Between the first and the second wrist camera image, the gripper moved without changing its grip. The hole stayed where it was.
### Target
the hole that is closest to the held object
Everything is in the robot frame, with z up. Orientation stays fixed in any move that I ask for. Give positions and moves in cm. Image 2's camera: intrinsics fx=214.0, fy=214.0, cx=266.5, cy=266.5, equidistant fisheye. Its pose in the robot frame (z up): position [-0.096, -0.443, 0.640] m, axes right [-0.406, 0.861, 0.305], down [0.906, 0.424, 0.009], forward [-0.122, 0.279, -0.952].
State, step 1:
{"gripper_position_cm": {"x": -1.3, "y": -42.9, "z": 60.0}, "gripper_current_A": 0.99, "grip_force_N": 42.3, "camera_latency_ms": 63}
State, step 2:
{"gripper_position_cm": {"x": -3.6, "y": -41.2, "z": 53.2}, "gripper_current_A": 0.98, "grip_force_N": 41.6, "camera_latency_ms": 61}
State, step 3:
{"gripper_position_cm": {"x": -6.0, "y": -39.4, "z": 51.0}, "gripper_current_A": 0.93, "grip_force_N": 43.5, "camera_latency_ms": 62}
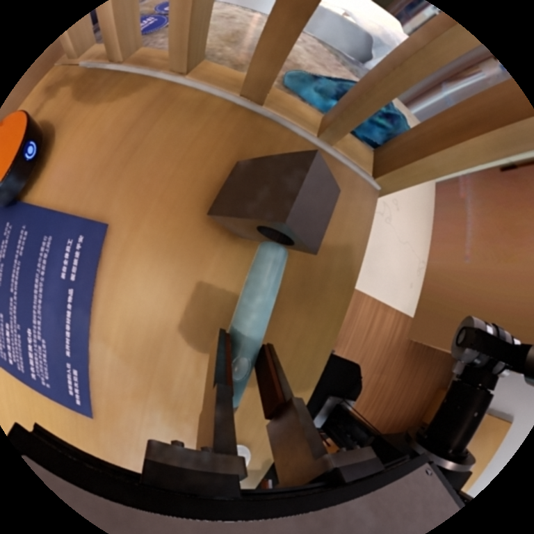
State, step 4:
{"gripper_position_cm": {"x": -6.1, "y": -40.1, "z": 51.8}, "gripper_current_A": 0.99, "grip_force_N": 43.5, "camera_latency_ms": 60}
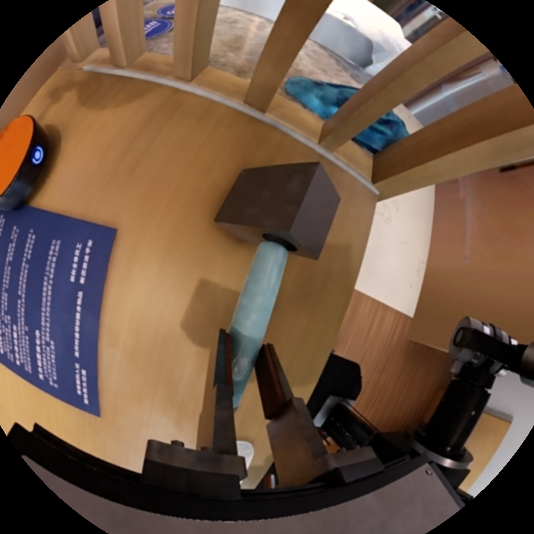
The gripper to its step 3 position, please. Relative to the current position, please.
{"x": 0.1, "y": 0.7, "z": -0.8}

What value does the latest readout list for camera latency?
60 ms
